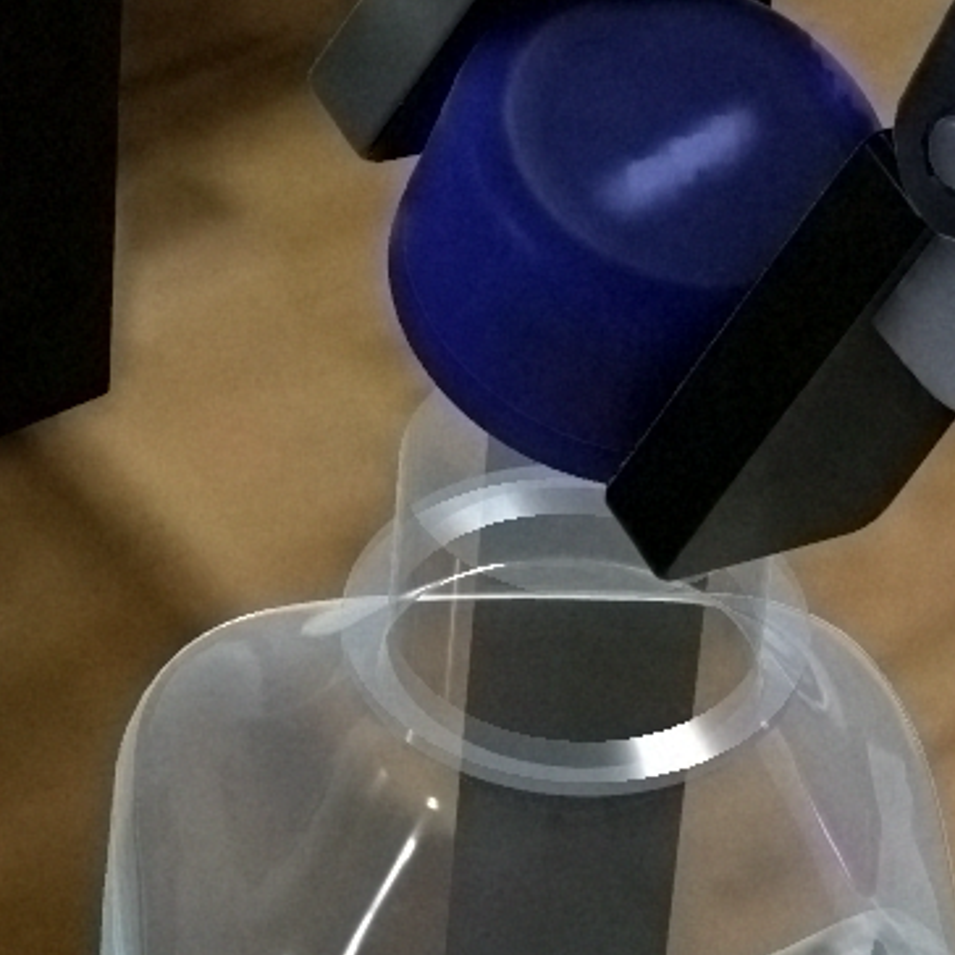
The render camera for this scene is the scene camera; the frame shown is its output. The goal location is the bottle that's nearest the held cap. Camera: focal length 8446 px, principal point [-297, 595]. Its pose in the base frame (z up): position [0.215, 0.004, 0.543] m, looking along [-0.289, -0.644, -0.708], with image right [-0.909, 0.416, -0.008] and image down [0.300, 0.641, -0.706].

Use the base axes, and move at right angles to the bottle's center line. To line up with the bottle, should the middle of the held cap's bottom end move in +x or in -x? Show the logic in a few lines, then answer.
Move right ≈ -0.5 mm, along [-0.84, 0.54, 0.00]
Move away from the camera ≈ -3.4 mm, along [-0.54, -0.84, 0.00]
x: -0.5 × -0.84 + -3.4 × -0.54 = 2.3 mm
Answer: +x
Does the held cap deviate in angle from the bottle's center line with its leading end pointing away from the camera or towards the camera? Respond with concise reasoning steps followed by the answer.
Leading end at [612, 299]
10 mm back along its center line: [652, 211]
If it were straight, that would be at [622, 187]
The difference has a component of 17.4 px towards the camera
At about 10.28 px/mm, that's 17.4 / 10.28 = 1.7 mm
Its top leans asin(1.7 / 10) = 10° that way, so its leading end points away from the camera
Answer: away
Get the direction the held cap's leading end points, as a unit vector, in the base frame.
[0.09, -0.26, -0.96]
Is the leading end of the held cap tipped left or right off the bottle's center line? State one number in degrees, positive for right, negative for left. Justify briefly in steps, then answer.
Leading end at [612, 299]
10 mm back along its center line: [652, 211]
If it were straight, that would be at [622, 187]
The difference has a component of 32.3 px right
At about 15.38 px/mm, that's 32.3 / 15.38 = 2.1 mm
Its top leans asin(2.1 / 10) = 12° that way, so its leading end points left
Answer: -12
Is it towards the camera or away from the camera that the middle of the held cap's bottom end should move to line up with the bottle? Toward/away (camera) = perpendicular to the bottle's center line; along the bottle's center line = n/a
towards
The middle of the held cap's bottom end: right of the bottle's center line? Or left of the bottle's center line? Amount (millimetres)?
right, 0.5 mm
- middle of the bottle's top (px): [589, 465]
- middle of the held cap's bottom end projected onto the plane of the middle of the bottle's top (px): [599, 431]
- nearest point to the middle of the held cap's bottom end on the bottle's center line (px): [601, 333]
